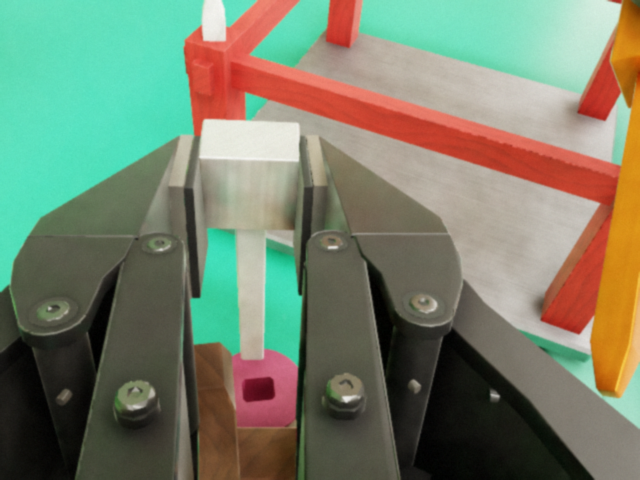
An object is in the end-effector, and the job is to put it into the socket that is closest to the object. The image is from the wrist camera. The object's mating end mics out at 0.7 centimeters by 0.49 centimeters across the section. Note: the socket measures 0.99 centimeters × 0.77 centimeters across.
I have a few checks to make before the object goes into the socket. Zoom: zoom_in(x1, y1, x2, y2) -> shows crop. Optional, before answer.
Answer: zoom_in(170, 280, 300, 410)
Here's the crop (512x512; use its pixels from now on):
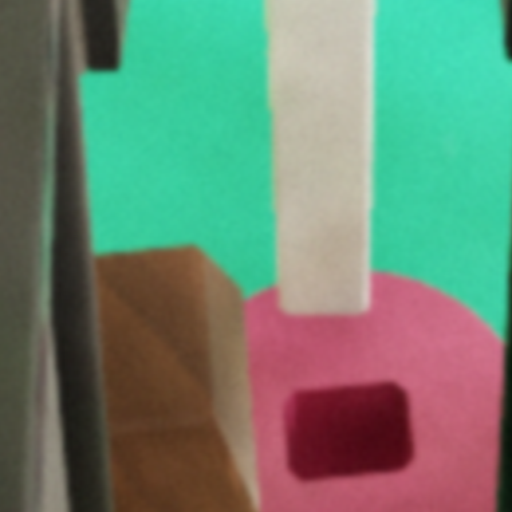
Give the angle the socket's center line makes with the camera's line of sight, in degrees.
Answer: 27
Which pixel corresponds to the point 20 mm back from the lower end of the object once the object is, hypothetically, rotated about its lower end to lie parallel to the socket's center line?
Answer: (322, 159)
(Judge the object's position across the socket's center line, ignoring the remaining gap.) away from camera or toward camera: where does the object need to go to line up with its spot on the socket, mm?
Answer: toward camera, 8 mm
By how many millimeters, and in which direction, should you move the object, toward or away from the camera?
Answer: 8 mm toward the camera
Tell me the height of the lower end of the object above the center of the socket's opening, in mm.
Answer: 6
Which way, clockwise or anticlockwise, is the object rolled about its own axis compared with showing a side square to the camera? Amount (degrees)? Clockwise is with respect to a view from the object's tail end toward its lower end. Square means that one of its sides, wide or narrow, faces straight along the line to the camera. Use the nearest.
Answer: 2 degrees clockwise
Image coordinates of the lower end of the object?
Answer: (324, 301)
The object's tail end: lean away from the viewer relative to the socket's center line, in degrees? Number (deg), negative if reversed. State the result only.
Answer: 0
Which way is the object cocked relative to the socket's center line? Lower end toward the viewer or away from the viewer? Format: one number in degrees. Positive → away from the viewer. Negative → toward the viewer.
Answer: 0
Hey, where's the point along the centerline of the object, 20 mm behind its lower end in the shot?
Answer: (323, 160)
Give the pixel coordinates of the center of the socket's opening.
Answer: (348, 430)
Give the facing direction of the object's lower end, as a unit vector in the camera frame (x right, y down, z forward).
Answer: [-0.08, 0.66, 0.75]
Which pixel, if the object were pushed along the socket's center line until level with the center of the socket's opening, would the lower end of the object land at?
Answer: (324, 337)
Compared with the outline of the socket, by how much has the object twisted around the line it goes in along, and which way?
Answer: Clockwise, 6°.
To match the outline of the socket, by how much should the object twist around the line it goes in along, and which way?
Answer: Anticlockwise, 6°.
